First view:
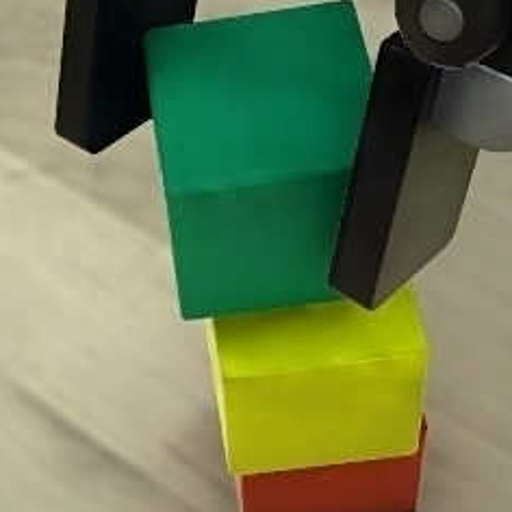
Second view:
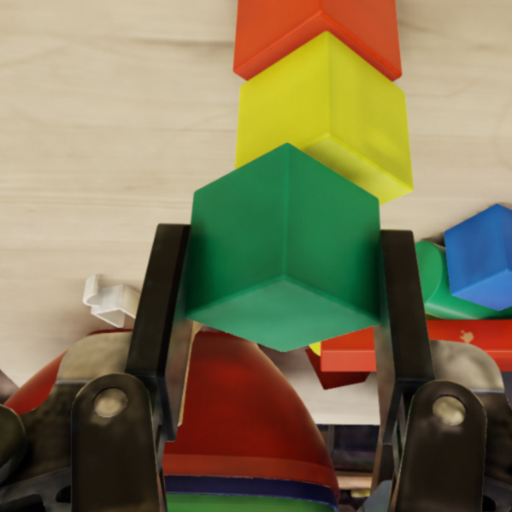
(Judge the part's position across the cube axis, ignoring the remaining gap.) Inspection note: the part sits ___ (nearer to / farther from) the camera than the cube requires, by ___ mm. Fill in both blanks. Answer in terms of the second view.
Nearer to, 2.8 mm
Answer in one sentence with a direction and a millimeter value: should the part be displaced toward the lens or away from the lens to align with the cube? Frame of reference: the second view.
It should be displaced 2.8 mm away from the lens.
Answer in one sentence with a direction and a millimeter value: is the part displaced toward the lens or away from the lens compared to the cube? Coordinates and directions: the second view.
It is displaced 2.8 mm toward the lens.
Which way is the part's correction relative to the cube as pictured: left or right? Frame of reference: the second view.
Right
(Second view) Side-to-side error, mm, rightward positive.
-8.3 mm
